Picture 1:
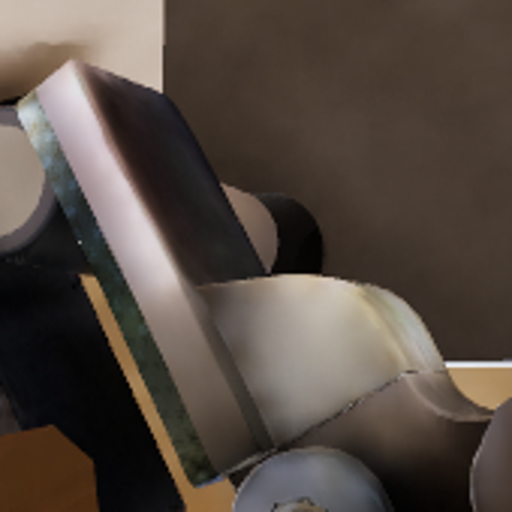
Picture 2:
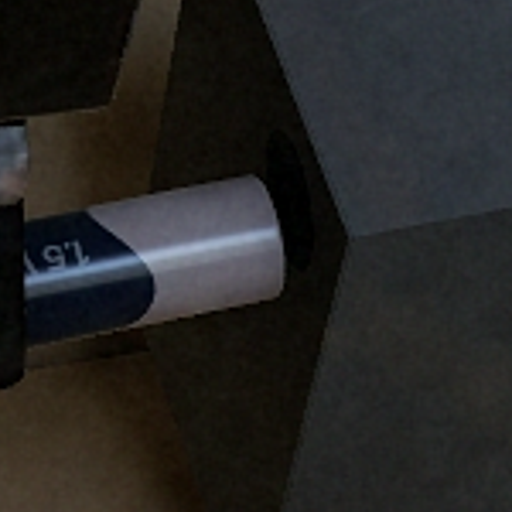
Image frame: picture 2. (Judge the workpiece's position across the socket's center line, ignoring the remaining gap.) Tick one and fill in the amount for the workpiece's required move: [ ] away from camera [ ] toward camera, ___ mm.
Away from camera, 1.0 mm
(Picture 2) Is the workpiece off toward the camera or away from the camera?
toward the camera
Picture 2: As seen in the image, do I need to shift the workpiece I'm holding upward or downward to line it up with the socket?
upward
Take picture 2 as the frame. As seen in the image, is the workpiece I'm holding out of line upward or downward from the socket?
downward
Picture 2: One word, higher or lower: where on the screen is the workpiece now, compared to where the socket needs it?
lower
